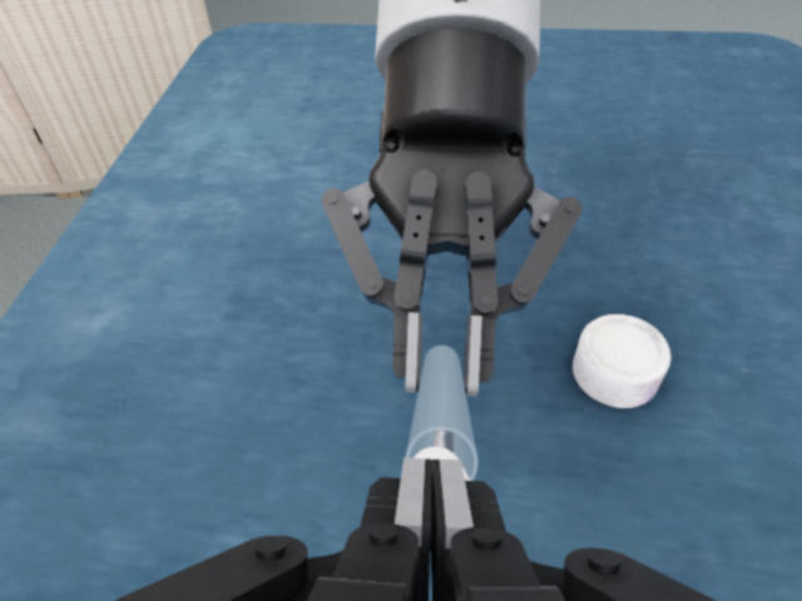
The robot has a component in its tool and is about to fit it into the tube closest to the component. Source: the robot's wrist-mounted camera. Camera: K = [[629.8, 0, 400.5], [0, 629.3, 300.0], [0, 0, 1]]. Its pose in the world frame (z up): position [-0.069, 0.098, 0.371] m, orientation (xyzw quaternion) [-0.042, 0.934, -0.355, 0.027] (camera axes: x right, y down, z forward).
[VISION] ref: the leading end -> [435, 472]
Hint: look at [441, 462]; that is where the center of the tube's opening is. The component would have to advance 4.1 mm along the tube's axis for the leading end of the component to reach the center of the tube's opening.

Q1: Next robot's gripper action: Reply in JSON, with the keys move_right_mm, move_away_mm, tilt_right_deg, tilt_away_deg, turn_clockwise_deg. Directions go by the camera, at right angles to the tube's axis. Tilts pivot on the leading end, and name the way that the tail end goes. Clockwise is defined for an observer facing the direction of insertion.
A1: {"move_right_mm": 1.7, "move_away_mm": -1.6, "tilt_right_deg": 0, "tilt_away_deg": 1, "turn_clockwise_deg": 0}

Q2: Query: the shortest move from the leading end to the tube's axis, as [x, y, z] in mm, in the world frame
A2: [-1.6, -1.3, 1.2]

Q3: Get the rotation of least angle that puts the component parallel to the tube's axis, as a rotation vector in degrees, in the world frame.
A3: [-1, 0, 0]
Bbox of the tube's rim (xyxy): [409, 431, 473, 494]
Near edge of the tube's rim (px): [441, 430]
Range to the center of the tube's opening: 18.9 cm
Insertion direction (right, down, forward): [0.06, -0.05, 1.00]
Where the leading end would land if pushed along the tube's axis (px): [435, 468]
